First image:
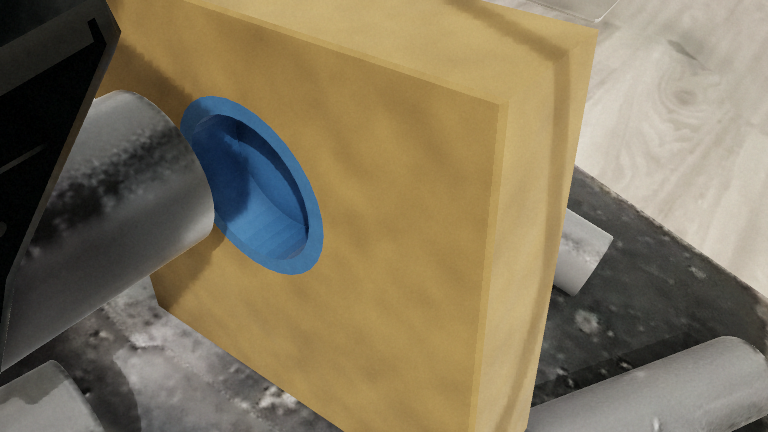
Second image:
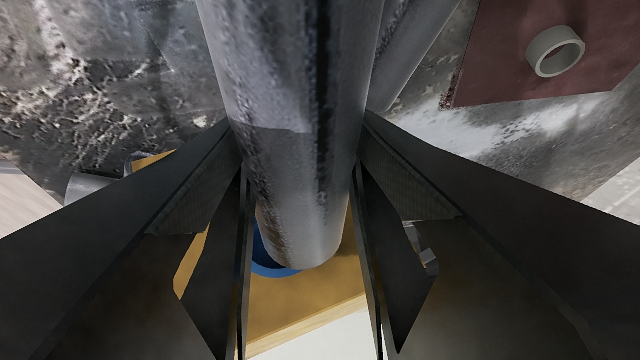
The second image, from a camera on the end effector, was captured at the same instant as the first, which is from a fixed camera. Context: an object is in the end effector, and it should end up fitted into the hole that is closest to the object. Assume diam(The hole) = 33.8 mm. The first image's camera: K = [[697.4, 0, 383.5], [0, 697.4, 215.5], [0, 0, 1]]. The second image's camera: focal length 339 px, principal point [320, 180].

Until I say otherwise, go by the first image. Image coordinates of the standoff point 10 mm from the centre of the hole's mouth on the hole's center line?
[210, 214]
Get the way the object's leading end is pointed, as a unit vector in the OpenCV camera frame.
[0.62, -0.49, 0.61]
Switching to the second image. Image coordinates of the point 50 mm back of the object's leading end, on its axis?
[298, 152]
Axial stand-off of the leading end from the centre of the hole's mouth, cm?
1.40 cm
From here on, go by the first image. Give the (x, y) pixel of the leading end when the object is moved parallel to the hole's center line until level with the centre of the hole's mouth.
[214, 136]
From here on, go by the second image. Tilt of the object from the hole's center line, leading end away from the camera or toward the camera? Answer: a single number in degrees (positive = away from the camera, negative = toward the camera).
-0.2
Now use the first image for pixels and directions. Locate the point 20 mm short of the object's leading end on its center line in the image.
[63, 220]
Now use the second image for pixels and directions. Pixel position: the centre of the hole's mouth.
[278, 231]
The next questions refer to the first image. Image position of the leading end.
[158, 167]
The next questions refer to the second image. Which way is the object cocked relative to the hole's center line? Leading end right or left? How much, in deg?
left, 0.8°
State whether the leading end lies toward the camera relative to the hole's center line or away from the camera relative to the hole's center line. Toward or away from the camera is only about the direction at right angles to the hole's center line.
toward
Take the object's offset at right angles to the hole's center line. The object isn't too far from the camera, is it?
No, it isn't.
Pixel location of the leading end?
[302, 231]
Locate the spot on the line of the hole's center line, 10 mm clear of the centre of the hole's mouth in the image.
[276, 221]
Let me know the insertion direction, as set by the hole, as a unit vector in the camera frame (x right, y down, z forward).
[-0.01, 0.56, 0.83]
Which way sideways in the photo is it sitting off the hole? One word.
right
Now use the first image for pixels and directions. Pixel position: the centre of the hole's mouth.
[247, 190]
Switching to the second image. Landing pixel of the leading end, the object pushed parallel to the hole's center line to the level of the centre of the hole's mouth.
[303, 245]
